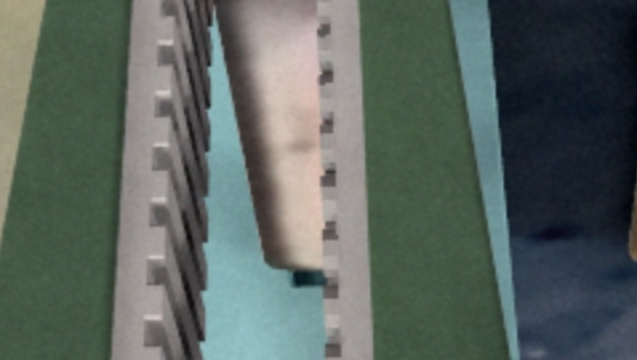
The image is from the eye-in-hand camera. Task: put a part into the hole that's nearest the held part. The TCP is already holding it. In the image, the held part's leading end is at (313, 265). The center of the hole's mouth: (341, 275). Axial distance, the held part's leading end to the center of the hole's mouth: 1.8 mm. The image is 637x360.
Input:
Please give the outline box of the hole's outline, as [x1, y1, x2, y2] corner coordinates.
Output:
[288, 264, 395, 287]

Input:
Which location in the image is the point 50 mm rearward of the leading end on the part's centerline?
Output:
(279, 25)

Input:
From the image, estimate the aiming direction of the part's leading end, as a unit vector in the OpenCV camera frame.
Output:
[0.07, 0.59, 0.80]

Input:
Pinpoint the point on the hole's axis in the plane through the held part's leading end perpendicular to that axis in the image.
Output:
(340, 267)

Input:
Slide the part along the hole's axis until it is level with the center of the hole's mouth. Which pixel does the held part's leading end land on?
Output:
(314, 274)

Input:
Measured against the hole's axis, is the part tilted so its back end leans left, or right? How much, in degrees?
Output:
left, 1°

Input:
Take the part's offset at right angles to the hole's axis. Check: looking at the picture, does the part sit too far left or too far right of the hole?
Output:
Too far left

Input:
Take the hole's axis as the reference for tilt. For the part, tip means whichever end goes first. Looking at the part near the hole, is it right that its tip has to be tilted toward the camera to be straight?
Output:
Yes

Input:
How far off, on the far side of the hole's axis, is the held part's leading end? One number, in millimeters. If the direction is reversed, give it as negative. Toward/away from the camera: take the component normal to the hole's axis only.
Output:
0.5
